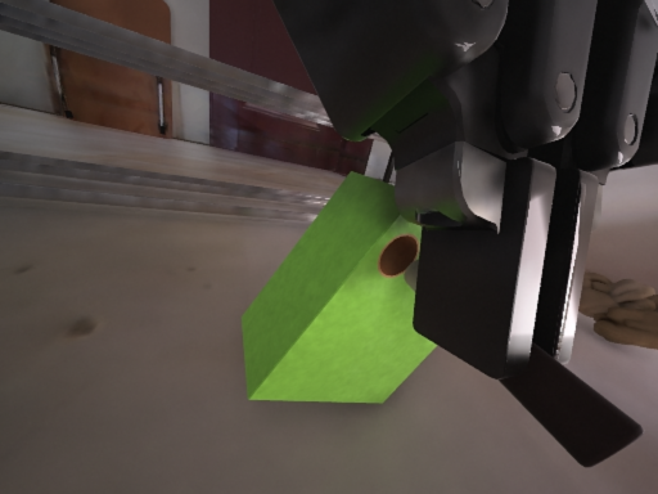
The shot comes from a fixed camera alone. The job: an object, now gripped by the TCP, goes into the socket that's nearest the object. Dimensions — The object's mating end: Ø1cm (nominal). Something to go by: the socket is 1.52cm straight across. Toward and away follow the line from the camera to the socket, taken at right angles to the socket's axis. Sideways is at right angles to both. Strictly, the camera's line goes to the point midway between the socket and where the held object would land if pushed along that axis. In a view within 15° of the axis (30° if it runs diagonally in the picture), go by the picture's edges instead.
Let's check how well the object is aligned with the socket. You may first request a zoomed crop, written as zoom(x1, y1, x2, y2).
zoom(320, 180, 450, 310)
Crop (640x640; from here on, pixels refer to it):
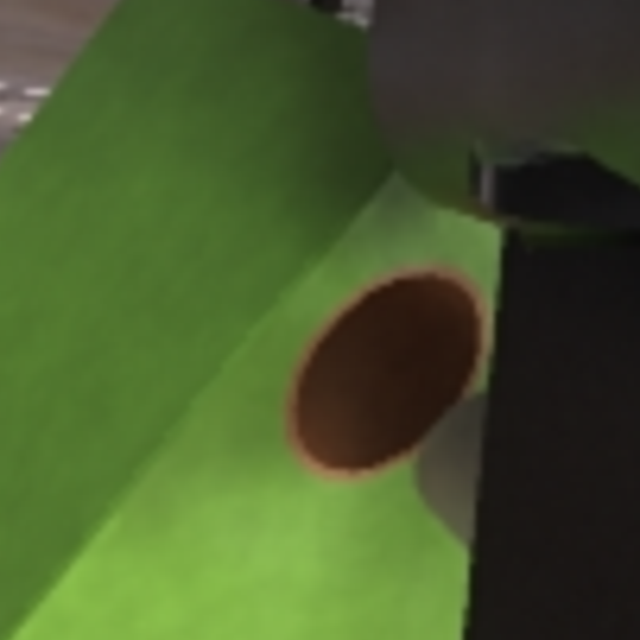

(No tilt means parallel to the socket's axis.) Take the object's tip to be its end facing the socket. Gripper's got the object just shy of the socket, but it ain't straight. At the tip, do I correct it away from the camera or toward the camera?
Toward

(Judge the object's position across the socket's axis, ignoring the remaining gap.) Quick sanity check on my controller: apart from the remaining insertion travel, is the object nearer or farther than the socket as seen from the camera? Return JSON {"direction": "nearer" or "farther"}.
{"direction": "farther"}

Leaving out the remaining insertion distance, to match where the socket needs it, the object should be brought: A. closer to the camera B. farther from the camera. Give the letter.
A

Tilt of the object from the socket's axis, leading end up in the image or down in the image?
up

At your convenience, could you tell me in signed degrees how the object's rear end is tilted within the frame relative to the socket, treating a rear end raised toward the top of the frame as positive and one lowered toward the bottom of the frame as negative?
-5°
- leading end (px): [478, 447]
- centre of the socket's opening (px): [390, 377]
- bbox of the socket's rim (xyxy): [294, 275, 480, 471]
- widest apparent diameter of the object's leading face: 158 px
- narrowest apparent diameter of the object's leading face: 101 px
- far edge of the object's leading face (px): [518, 477]
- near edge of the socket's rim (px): [327, 330]
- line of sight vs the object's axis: 52°
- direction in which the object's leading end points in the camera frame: [-0.27, -0.48, 0.84]
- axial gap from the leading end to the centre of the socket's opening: 6.8 mm
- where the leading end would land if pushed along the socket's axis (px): [408, 394]
